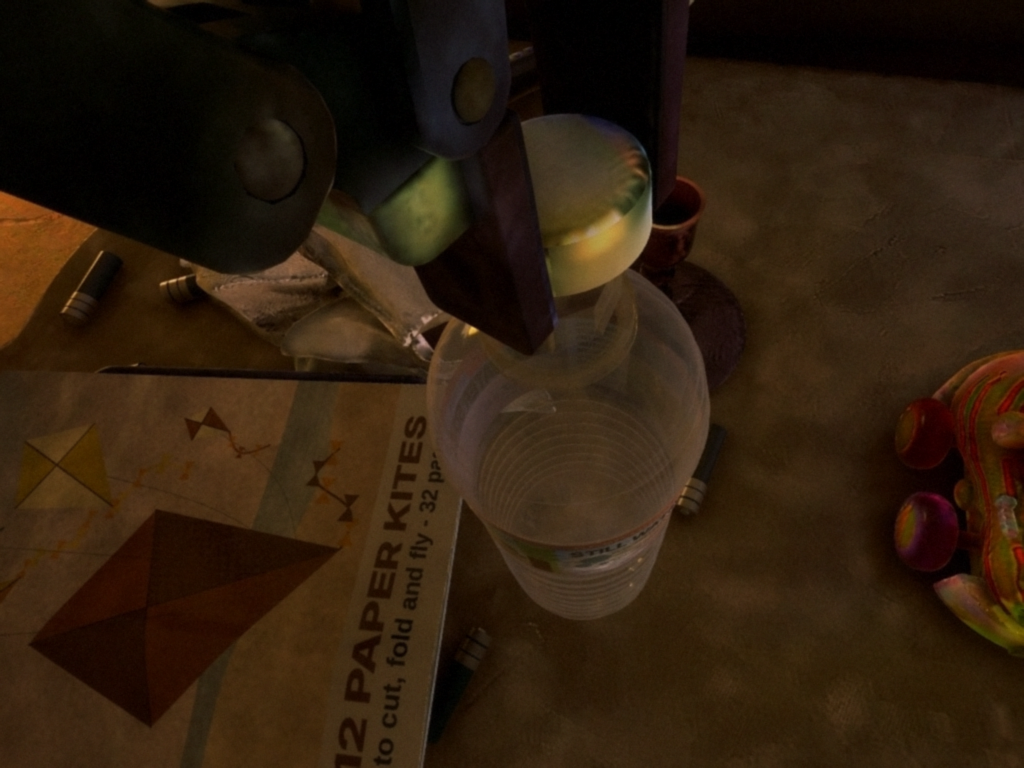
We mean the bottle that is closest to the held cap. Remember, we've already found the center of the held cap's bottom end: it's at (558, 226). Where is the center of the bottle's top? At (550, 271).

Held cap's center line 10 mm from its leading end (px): (549, 175)
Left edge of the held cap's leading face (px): (468, 241)
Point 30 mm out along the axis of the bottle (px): (532, 115)
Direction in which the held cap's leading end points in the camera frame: [0.18, 0.52, 0.83]
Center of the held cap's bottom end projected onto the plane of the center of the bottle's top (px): (560, 258)
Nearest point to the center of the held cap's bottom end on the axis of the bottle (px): (546, 239)
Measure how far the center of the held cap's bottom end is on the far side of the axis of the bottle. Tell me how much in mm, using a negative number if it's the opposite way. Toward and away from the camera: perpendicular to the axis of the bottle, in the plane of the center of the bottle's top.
+2
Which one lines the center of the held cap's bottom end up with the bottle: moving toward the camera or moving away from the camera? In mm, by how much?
Toward, 2 mm
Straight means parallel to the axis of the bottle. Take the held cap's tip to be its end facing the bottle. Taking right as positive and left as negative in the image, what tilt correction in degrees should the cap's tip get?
-3.1°
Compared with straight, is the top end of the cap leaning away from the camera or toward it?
Away
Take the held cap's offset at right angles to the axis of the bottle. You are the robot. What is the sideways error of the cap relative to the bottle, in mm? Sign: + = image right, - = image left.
+2 mm
